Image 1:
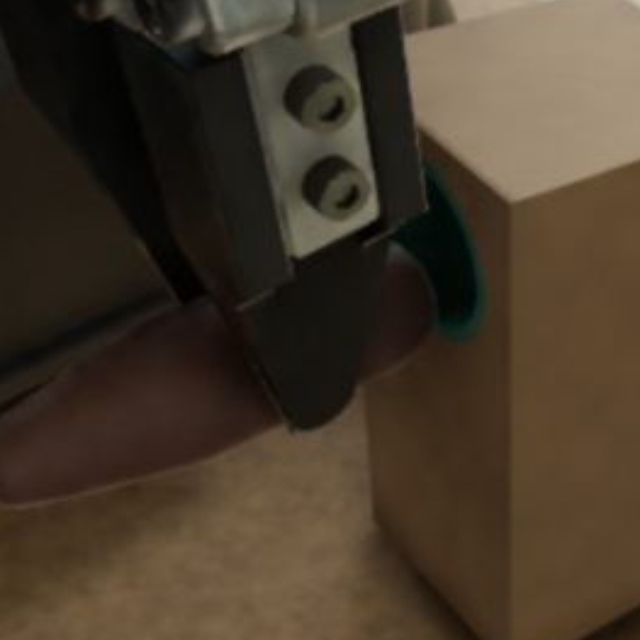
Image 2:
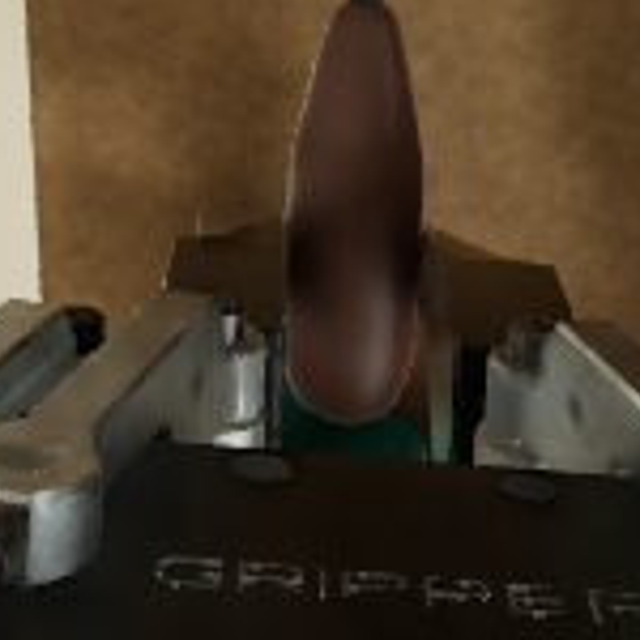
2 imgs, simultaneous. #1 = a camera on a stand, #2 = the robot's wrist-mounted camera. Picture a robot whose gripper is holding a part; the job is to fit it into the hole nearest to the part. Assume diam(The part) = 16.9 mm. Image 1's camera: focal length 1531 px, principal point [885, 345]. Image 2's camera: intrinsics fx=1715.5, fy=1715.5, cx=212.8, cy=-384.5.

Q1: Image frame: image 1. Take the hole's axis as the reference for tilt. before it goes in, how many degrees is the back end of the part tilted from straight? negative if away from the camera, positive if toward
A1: +2.6°
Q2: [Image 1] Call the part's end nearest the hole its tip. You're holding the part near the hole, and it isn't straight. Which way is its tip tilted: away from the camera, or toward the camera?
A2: away
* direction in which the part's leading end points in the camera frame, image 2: [-0.05, 1.00, 0.05]
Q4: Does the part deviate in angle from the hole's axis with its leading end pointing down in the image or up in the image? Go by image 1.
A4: up
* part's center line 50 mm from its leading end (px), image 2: [364, 18]
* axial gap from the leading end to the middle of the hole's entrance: 2 mm
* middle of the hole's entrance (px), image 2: [338, 440]
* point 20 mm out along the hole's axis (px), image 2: [359, 286]
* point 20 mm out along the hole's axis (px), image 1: [269, 300]
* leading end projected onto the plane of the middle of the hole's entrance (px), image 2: [342, 415]
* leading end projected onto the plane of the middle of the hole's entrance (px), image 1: [423, 281]
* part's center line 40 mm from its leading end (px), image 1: [95, 427]
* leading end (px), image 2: [344, 404]
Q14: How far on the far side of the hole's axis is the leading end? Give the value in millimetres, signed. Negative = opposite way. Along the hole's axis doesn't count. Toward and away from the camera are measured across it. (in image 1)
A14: 5
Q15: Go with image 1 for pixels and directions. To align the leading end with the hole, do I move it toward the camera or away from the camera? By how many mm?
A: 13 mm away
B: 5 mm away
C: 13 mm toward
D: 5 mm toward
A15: D
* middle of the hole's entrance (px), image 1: [426, 245]
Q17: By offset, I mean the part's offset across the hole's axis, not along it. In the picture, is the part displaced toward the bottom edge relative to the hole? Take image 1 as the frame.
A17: Yes
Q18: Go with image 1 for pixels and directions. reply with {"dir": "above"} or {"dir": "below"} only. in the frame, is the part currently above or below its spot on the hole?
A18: {"dir": "below"}
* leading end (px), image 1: [412, 285]
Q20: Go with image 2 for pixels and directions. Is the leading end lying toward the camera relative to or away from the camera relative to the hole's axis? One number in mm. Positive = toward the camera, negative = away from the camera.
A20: -6
